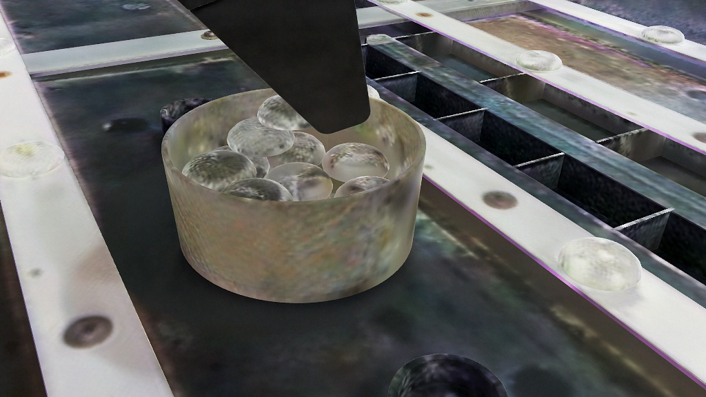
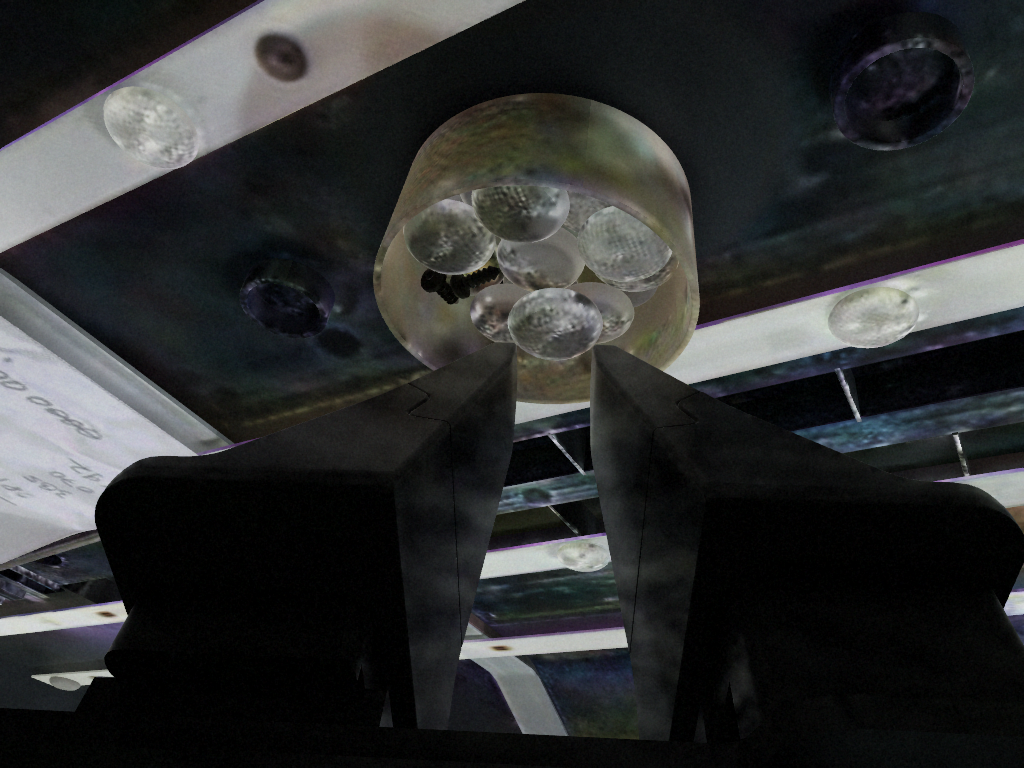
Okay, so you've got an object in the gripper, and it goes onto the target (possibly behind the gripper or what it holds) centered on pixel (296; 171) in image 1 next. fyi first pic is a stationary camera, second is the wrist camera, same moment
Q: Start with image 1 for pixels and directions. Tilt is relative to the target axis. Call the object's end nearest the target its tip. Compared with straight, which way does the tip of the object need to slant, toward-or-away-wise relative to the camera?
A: Away from the camera
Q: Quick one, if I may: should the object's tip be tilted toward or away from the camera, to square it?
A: Away
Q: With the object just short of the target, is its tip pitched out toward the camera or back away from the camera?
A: Out toward the camera
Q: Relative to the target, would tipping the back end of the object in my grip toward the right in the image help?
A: Yes
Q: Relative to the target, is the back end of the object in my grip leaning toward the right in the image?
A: No
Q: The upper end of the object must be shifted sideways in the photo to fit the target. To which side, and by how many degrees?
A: Right, 1.5°
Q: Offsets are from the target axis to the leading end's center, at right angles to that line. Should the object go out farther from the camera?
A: No
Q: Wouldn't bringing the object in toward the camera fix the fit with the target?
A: Yes
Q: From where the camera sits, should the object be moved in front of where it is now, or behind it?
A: in front
